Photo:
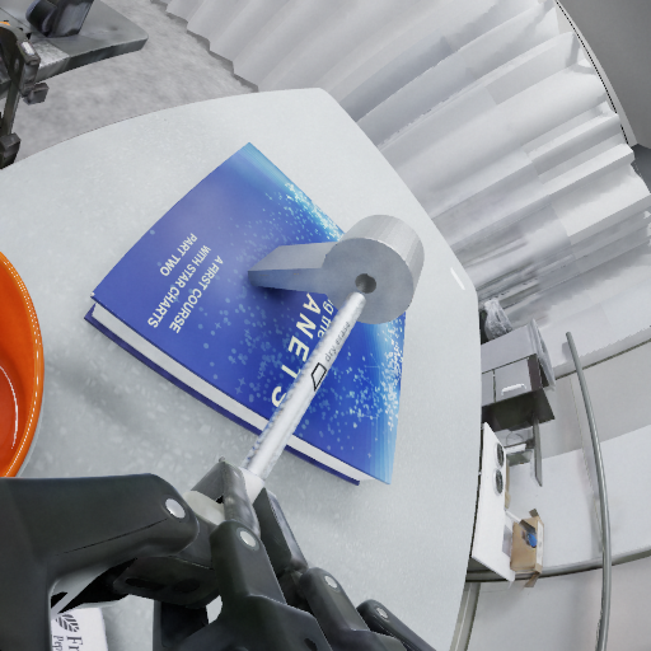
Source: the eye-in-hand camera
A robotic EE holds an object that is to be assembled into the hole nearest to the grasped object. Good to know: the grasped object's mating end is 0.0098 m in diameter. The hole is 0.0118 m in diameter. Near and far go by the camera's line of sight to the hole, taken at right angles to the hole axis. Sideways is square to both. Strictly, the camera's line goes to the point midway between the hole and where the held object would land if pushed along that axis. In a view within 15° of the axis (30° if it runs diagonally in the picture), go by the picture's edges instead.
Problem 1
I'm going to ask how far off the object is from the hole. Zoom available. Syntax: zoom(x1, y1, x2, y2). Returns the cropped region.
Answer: zoom(290, 230, 420, 360)
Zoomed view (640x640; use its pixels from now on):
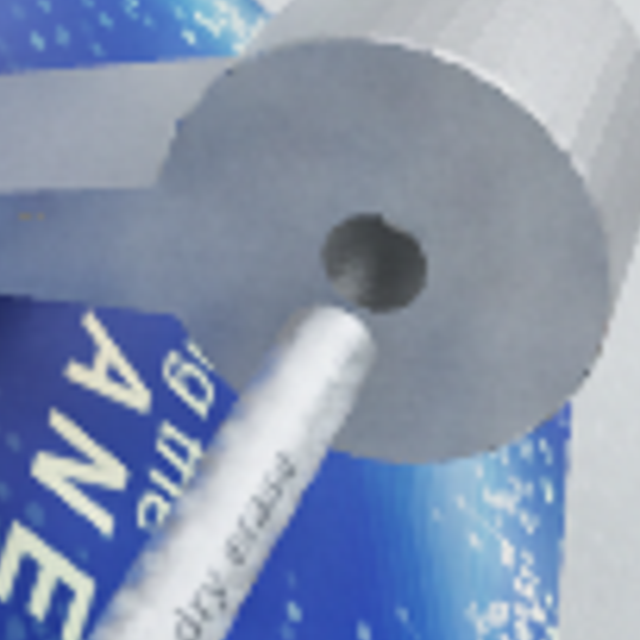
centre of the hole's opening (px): x=374, y=263
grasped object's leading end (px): x=332, y=340
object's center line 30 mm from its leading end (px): x=212, y=543
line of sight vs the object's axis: 43.9 deg
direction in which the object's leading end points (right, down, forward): [0.42, -0.65, 0.64]
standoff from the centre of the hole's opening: 15.6 mm
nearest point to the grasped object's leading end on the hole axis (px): x=331, y=334
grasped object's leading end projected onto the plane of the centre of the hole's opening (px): x=375, y=269
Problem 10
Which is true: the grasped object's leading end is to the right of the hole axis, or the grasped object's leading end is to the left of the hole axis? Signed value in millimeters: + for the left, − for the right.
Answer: -0.4
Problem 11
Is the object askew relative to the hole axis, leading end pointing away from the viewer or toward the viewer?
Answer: toward
